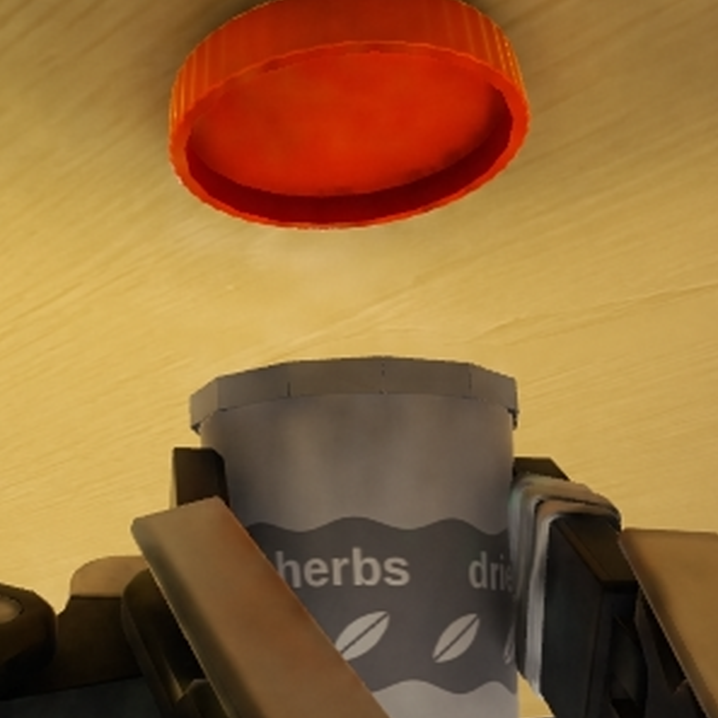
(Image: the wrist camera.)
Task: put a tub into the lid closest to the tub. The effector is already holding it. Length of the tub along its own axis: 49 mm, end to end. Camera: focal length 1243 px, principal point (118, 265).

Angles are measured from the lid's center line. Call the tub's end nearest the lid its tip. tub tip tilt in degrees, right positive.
2
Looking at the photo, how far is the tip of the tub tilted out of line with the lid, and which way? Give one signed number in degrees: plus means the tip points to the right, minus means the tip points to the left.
2°
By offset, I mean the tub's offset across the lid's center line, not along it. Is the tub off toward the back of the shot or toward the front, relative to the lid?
Toward the back
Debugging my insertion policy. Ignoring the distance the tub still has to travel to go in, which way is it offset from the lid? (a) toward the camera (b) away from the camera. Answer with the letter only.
b
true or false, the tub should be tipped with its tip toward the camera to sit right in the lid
false
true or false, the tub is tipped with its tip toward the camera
true
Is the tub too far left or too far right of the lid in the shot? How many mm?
Left, 3 mm
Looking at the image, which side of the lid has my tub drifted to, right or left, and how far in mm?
Left, 3 mm
